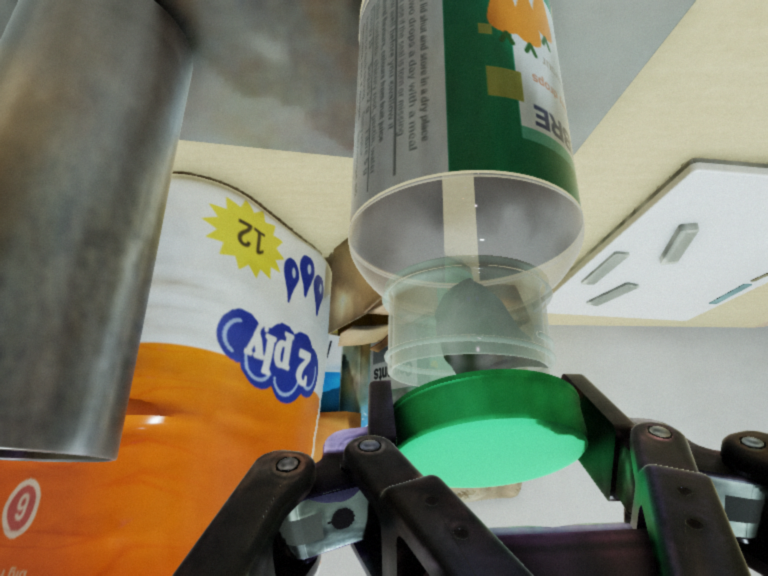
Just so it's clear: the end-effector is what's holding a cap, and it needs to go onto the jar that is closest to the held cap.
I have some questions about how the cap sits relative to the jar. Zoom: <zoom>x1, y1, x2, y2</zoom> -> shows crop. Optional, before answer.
<zoom>320, 196, 700, 576</zoom>
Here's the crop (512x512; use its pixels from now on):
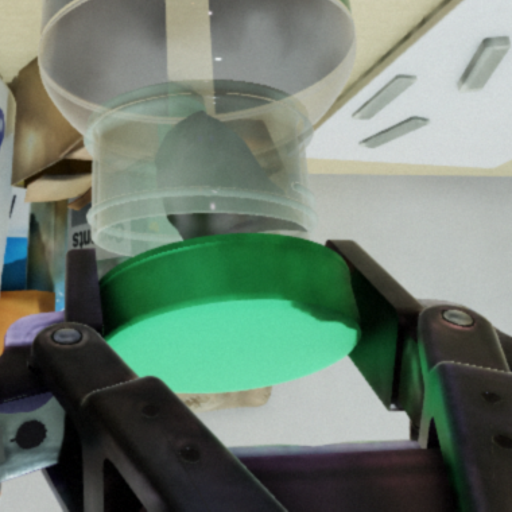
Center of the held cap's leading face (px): (217, 295)
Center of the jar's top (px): (200, 240)
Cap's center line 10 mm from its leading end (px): (224, 338)
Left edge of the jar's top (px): (91, 242)
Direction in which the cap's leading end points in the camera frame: [-0.04, -0.78, 0.62]
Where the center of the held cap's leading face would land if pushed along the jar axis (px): (214, 242)
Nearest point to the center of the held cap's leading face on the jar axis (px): (202, 294)
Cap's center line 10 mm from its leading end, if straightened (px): (220, 340)
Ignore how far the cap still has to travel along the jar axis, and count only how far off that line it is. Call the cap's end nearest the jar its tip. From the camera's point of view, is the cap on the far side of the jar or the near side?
The far side
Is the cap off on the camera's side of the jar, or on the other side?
the other side
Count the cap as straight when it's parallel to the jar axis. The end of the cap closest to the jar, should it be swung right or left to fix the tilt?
It should be swung right.
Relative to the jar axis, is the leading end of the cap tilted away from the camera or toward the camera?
Away
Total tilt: 16°
